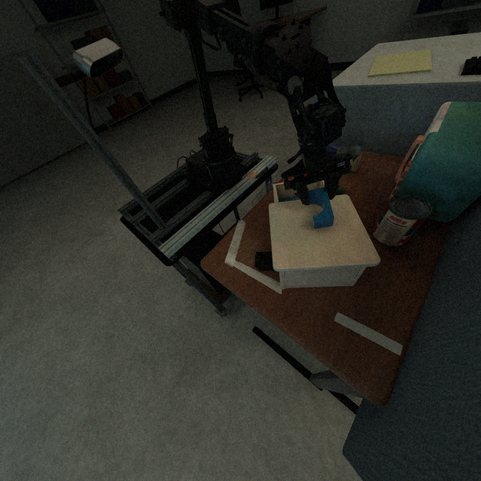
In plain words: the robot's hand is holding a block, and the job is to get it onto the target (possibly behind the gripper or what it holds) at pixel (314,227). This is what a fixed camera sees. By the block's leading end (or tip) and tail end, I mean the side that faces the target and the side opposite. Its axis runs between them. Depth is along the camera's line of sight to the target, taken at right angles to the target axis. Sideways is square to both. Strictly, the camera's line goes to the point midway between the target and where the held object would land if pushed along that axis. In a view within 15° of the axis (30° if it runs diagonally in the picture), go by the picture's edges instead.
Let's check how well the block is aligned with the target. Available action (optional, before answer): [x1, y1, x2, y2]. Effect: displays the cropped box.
[210, 120, 430, 340]
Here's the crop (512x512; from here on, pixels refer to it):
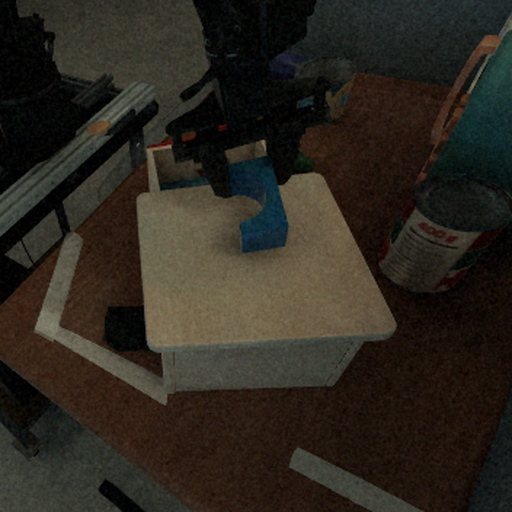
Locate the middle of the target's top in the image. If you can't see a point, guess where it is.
x=243, y=249
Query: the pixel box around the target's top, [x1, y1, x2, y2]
[135, 169, 401, 347]
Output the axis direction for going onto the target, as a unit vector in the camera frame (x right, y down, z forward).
[0.20, 0.60, 0.78]
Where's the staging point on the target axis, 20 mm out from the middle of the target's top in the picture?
x=247, y=231
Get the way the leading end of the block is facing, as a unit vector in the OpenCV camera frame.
[0.34, 0.39, 0.86]
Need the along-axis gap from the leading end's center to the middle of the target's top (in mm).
11.6
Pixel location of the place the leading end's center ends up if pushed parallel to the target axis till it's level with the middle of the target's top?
x=253, y=225
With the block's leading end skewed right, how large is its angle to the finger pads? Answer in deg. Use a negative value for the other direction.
0
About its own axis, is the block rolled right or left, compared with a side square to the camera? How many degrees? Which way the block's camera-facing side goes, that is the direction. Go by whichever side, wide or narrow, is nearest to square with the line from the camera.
13° right
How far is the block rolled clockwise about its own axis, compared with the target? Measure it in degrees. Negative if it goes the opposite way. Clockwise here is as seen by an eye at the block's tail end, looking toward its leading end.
0
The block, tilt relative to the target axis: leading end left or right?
Right
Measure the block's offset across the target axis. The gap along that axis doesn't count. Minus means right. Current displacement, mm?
-3.3 mm
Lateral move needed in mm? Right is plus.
-3.3 mm
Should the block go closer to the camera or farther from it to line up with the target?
Closer
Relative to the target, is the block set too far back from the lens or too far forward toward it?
Too far back from the lens, 24.9 mm.
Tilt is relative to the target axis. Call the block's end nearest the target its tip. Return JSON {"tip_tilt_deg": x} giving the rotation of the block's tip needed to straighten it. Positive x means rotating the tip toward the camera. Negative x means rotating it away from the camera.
{"tip_tilt_deg": 15}
